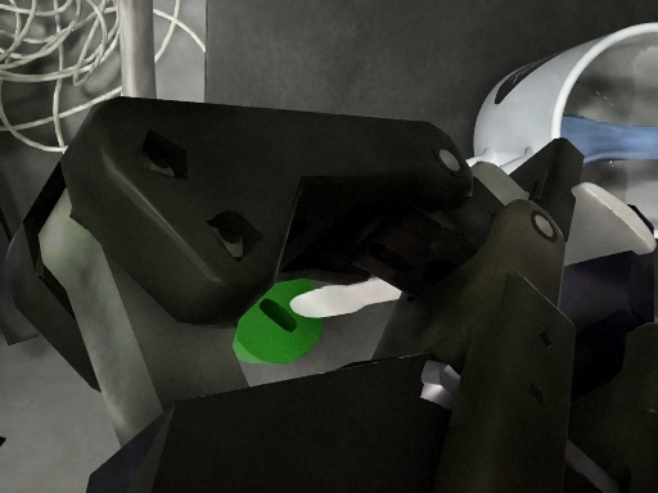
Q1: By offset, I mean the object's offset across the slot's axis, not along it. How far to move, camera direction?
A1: 7.5 mm toward the camera.
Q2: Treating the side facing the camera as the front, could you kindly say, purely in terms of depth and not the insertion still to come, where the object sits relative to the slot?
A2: Behind it
